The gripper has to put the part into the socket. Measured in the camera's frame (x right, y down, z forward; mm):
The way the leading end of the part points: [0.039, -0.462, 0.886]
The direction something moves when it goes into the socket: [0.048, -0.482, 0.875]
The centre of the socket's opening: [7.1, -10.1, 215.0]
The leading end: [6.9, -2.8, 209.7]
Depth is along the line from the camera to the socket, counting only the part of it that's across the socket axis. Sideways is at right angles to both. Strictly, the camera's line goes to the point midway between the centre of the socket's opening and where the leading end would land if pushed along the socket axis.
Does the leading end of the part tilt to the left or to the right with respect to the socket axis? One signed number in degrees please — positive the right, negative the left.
0
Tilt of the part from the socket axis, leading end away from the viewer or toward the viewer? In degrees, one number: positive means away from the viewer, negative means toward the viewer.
1
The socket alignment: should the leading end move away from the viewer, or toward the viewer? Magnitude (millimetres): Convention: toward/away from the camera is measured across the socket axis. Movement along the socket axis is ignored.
toward, 3.8 mm
